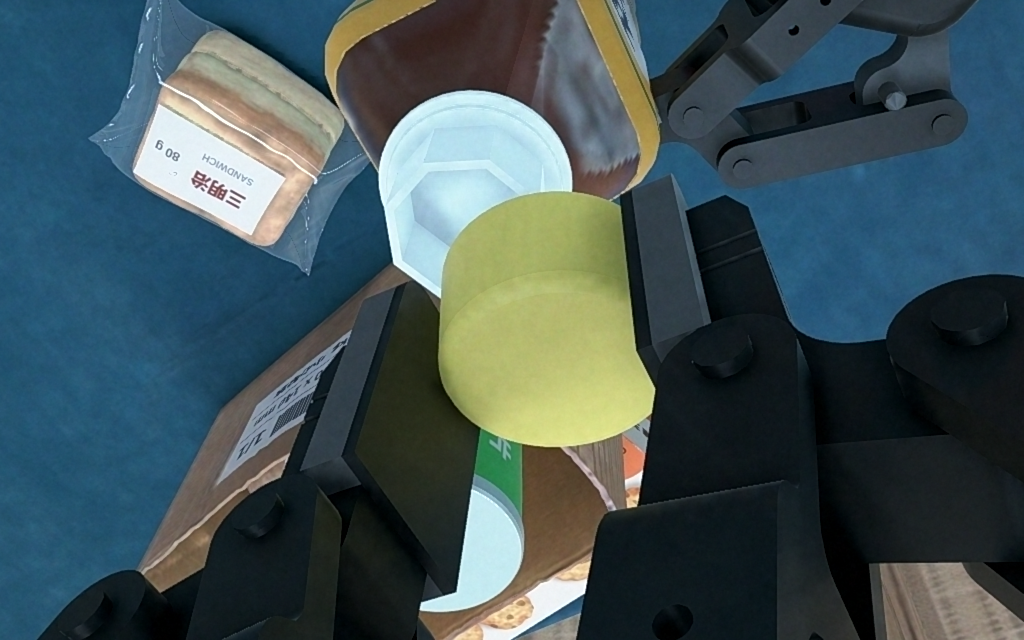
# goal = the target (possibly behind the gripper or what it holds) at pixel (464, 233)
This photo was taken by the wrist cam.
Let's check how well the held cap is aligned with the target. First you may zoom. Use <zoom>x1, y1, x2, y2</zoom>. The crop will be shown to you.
<zoom>400, 0, 950, 550</zoom>
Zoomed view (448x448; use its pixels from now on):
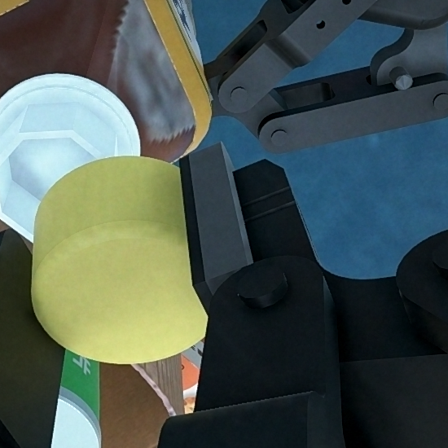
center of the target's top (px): [52, 190]
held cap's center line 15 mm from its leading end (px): [129, 292]
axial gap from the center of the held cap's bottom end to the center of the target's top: 17 mm
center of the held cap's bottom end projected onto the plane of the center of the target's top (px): [127, 183]
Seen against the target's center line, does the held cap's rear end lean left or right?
right
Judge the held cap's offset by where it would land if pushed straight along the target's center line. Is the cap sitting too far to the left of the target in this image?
No
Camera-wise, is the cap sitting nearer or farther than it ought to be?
nearer
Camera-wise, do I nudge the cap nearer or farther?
farther
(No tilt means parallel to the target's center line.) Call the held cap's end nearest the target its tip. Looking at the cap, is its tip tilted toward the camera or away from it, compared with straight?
toward
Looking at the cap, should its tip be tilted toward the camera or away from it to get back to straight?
away
